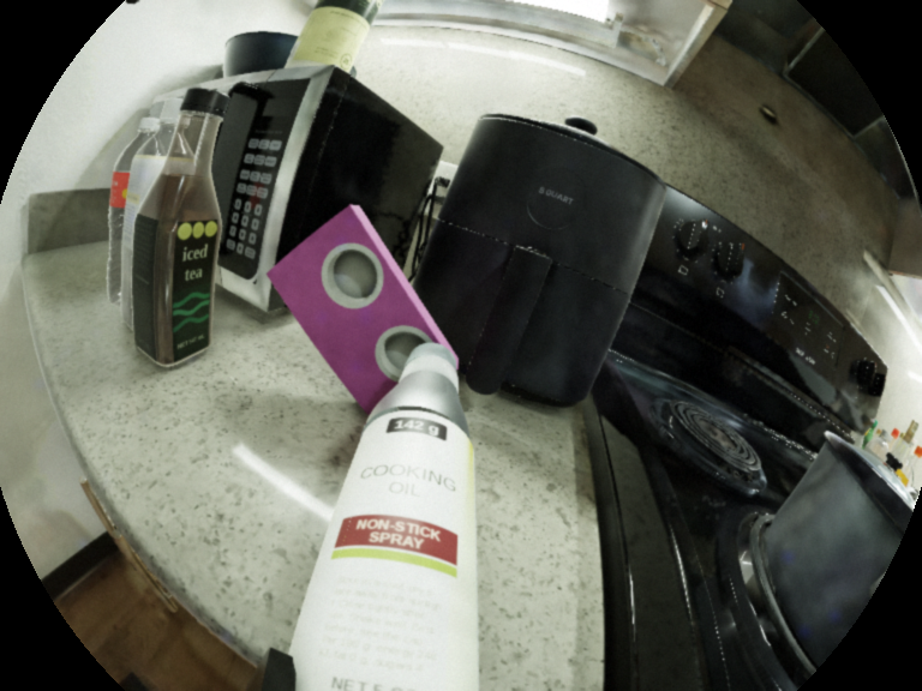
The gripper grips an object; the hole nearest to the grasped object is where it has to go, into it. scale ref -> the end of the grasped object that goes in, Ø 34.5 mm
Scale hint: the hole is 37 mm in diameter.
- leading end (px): (432, 364)
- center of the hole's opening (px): (405, 356)
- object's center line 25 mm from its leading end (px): (428, 382)
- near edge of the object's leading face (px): (439, 342)
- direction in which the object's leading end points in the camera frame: [0.01, -0.42, 0.91]
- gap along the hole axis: 8.0 mm
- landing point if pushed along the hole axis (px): (433, 359)
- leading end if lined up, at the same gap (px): (404, 360)
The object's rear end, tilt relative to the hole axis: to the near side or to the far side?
far side
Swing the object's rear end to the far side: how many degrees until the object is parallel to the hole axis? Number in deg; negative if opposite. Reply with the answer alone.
-3
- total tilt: 3 degrees
